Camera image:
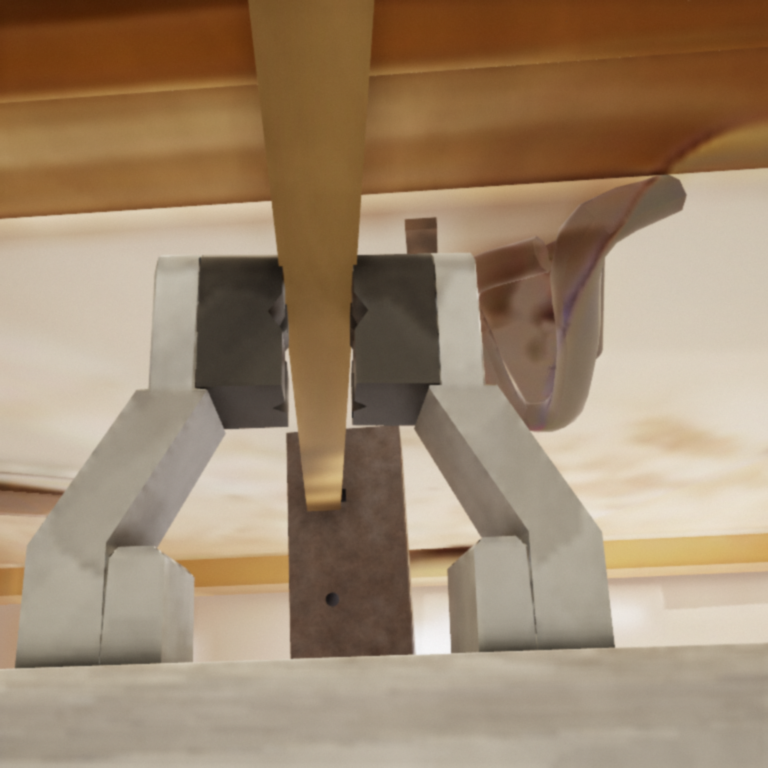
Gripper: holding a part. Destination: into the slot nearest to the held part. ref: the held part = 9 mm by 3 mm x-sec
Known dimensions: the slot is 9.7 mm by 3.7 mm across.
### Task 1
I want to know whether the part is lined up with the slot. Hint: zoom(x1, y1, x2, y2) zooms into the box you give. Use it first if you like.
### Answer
zoom(270, 450, 370, 550)
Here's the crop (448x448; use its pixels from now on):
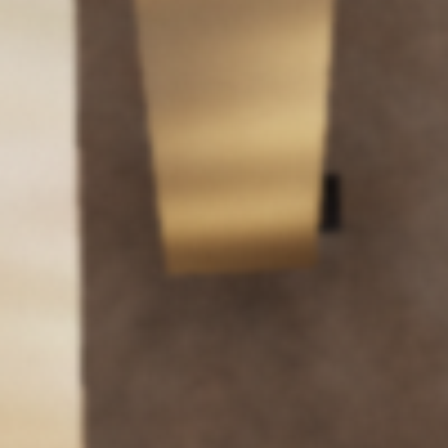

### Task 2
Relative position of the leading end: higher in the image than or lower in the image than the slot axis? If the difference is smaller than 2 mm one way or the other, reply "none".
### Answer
Lower

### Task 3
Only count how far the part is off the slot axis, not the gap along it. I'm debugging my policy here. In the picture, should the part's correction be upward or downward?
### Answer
Upward

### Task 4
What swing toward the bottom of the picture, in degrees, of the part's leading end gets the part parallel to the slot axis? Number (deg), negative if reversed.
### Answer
1

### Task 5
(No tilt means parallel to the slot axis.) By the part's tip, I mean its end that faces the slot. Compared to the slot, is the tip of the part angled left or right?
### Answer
Left.

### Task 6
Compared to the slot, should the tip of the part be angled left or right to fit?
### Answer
Right.

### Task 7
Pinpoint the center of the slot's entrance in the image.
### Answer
(263, 207)

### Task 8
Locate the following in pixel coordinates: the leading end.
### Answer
(240, 247)

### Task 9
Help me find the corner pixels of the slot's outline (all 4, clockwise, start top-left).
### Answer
(185, 183), (338, 172), (341, 230), (187, 241)

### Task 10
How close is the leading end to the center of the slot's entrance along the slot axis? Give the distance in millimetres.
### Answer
Can't tell exactly from nearly end-on: roughly 0 to 15 mm. A side view would help.

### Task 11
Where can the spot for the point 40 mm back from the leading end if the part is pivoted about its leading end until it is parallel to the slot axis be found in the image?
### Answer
(150, 79)

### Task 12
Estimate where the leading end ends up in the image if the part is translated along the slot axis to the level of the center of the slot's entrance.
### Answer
(255, 275)
